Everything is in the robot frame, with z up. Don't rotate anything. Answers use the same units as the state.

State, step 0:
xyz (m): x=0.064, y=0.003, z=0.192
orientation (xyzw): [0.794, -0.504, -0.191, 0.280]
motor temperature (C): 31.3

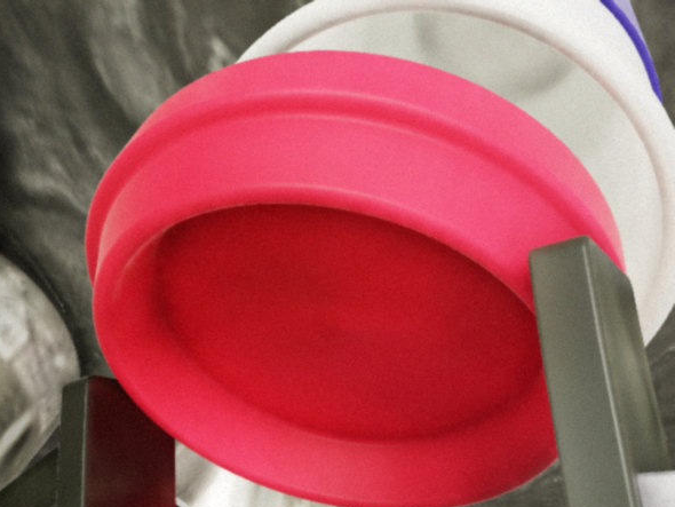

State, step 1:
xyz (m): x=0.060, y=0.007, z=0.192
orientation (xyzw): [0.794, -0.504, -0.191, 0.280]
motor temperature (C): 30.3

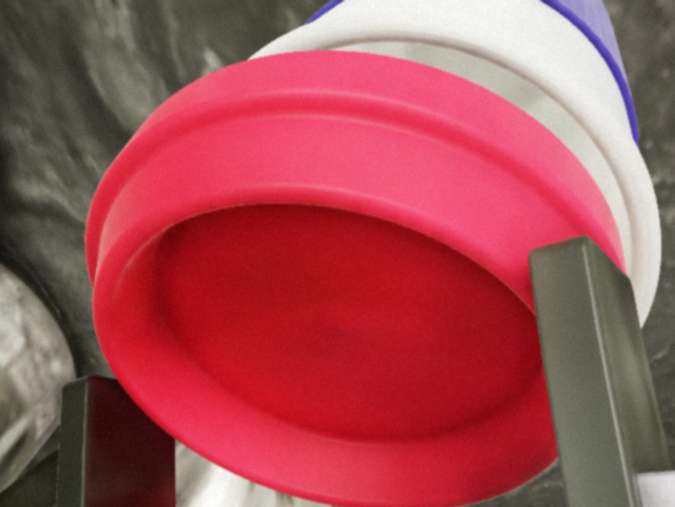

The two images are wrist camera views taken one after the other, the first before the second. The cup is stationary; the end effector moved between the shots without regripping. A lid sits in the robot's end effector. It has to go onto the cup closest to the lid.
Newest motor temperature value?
30.3 C
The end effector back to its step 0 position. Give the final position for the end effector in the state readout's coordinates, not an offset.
x=0.064, y=0.003, z=0.192
